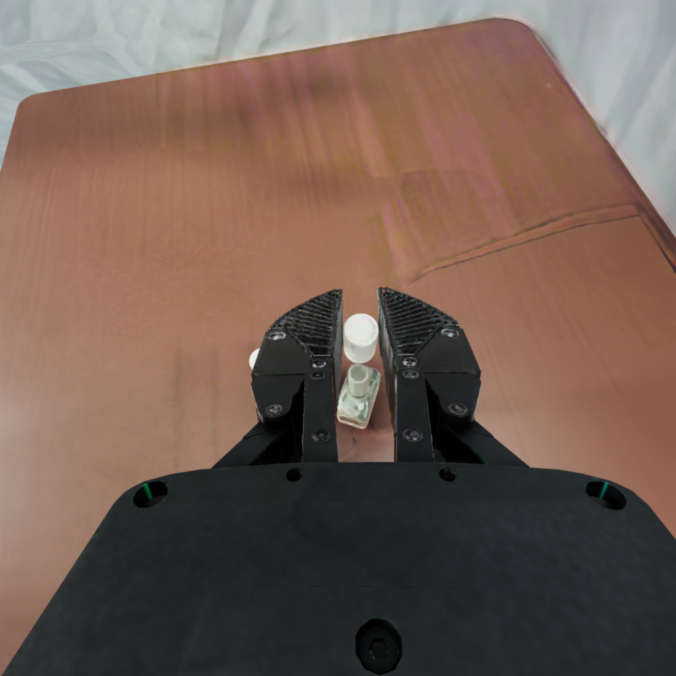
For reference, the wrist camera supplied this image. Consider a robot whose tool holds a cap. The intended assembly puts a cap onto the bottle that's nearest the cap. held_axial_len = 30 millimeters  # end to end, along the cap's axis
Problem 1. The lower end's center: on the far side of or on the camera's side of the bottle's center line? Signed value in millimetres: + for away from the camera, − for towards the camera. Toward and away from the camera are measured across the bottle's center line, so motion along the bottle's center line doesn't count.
5.6
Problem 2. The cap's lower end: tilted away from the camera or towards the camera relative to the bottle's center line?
Away
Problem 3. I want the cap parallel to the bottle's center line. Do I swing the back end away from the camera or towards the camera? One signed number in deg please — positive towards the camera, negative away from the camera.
-7
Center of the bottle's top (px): (358, 373)
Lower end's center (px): (359, 348)
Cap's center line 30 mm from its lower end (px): (360, 329)
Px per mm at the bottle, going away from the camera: 1.7
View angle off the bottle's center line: 19 degrees
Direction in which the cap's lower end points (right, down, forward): [0.04, 0.30, 0.95]
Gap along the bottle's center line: 23.4 mm
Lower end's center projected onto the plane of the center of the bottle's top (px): (359, 364)
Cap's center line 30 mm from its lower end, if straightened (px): (359, 321)
